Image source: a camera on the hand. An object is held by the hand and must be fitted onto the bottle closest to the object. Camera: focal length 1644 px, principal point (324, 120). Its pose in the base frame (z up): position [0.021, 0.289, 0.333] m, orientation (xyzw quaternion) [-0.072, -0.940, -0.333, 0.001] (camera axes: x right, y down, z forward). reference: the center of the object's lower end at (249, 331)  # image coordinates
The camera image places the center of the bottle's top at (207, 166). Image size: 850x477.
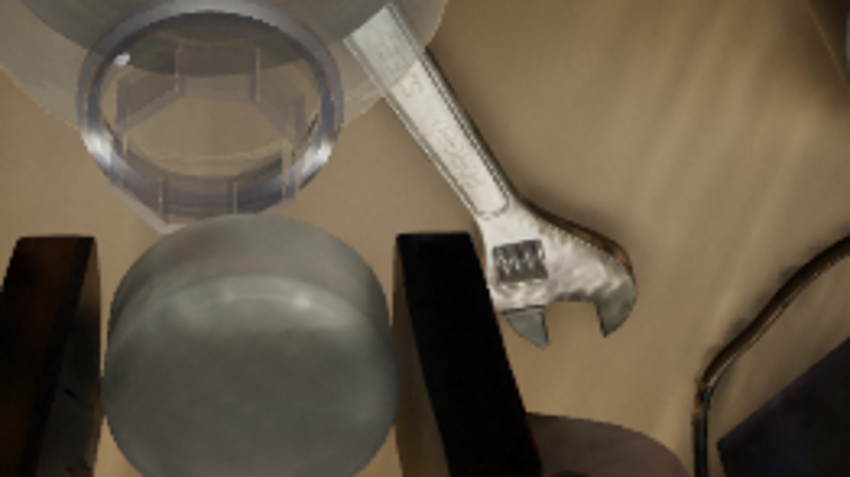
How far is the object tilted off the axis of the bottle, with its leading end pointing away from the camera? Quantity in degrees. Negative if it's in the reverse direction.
7
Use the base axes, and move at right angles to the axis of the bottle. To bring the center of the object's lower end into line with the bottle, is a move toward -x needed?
No
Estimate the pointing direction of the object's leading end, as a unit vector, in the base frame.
[0.00, 0.12, -0.99]
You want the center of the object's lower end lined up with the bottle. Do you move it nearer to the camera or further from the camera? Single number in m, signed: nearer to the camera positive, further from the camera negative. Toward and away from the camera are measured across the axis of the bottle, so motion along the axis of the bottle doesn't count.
-0.0018
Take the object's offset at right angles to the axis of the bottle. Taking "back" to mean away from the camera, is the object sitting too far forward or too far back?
too far forward
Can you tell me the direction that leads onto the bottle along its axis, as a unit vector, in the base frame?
[0.00, 0.00, -1.00]
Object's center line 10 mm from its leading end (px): (249, 403)
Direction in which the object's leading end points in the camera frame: [-0.04, -0.53, 0.85]
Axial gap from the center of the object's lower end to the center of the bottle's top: 0.0258 m
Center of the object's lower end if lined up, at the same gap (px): (205, 345)
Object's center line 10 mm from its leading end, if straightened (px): (251, 413)
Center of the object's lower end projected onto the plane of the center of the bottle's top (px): (246, 152)
